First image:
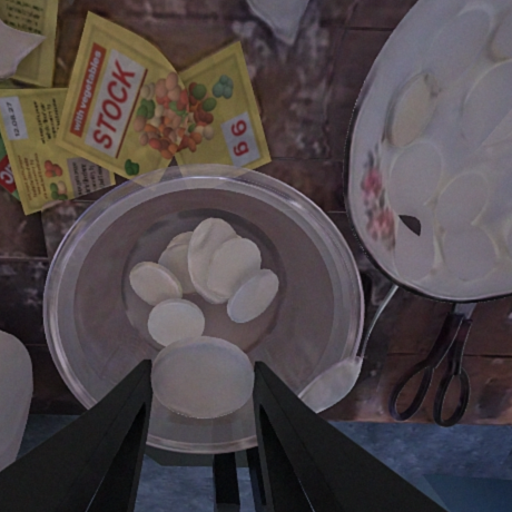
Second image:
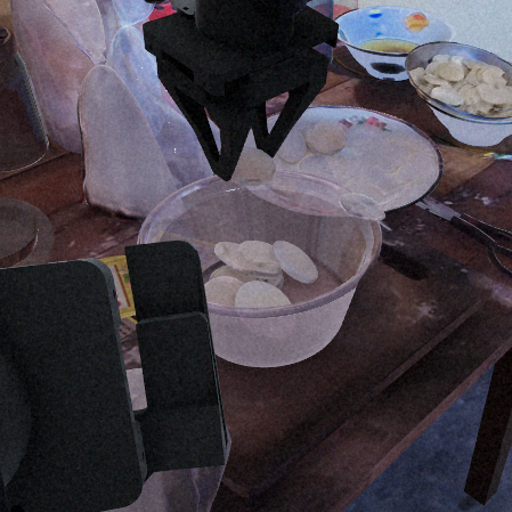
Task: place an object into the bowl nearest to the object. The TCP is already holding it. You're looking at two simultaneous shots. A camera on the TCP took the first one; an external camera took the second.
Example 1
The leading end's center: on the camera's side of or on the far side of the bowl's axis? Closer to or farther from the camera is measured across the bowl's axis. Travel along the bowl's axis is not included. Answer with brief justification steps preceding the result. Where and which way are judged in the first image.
The first image: leading end at (202, 374), bowl at (204, 335)
The second image: leading end at (246, 168), bowl at (262, 231)
Let g be the gap along the axis, d the offset away from the first image's camera, and s the offset to the right in the first image
s ≈ -0.7 mm
In the first image it looks 15.1 mm out along the axis: 0.49 g + 0.87 d = 15.1
In the second image it looks 44.4 mm out along the axis: 0.81 g - 0.44 d + 0.39 s = 44.4
Solving: g = 49.5 mm, d = -10.5 mm
Answer: Camera's side
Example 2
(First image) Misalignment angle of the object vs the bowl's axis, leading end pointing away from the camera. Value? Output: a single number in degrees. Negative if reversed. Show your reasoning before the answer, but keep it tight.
If it were straight, the object would be seen about 37° from end-on
It's seen about 48° from end-on
Its rear end leans 48 - 37 = 11° away from the camera, so its leading end points towards the camera
Answer: -11
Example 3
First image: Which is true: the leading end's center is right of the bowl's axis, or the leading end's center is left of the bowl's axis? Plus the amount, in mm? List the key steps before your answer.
Leading end at (202, 374), bowl at (204, 335)
Gap along the axis ≈ 49.6 mm
Pushed straight in, it lands at (203, 319)
Its miss has a component of 1.2 px left
Scale that way ≈ 1.79 px/mm
Offset = 1.2 / 1.79 = 0.7 mm
Answer: Left, 0.7 mm
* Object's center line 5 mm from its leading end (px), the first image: (203, 385)
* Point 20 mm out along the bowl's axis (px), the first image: (204, 355)
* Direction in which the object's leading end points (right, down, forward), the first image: [-0.02, -0.51, 0.86]
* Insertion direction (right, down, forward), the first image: [0.00, -0.33, 0.94]
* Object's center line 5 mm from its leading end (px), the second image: (246, 162)
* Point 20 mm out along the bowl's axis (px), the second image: (260, 209)
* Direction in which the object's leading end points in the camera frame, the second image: [-0.23, 0.62, 0.75]
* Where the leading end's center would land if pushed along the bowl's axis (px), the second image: (251, 226)
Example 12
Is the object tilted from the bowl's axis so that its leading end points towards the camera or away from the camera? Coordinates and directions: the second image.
Away
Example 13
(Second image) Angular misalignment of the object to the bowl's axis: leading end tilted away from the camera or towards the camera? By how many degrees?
Away, 8°
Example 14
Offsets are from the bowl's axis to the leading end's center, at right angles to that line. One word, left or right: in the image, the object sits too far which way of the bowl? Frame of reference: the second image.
left
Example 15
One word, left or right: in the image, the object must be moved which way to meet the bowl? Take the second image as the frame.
right
